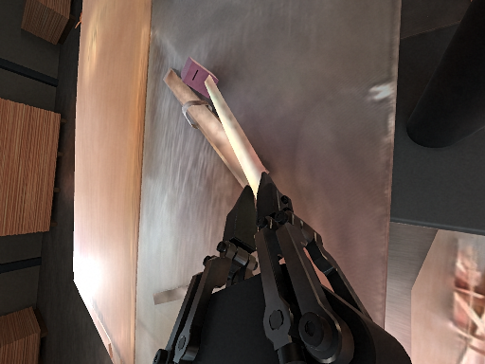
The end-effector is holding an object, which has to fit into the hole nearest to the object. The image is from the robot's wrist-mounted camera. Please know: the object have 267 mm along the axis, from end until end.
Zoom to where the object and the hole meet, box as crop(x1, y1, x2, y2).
crop(150, 40, 250, 140)
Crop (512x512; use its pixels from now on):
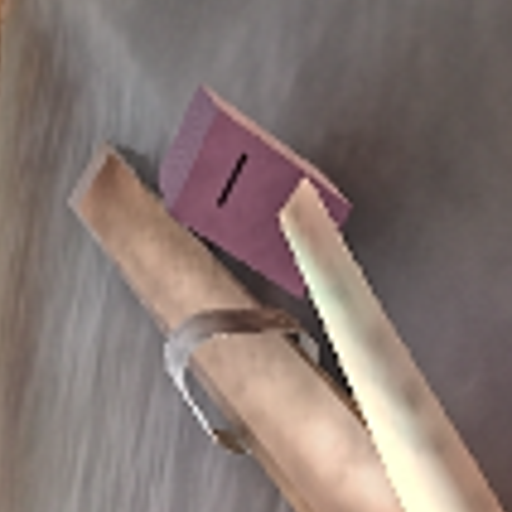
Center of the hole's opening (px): x=231, y=180
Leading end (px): x=292, y=196
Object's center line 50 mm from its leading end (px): x=355, y=322
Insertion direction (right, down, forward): [-0.31, -0.63, 0.71]
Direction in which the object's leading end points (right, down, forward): [-0.37, -0.82, 0.44]

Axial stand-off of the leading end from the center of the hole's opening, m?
Can't tell exactly when looking along the axis: roughly 0.0060 to 0.0360 m. A side view would settle it.
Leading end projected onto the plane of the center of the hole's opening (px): x=277, y=177

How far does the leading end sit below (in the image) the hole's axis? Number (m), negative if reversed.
0.0000

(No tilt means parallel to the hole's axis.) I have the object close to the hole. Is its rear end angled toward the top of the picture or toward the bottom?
Bottom

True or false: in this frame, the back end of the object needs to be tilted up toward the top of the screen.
True

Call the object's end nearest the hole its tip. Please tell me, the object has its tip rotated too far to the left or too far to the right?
Too far to the left.
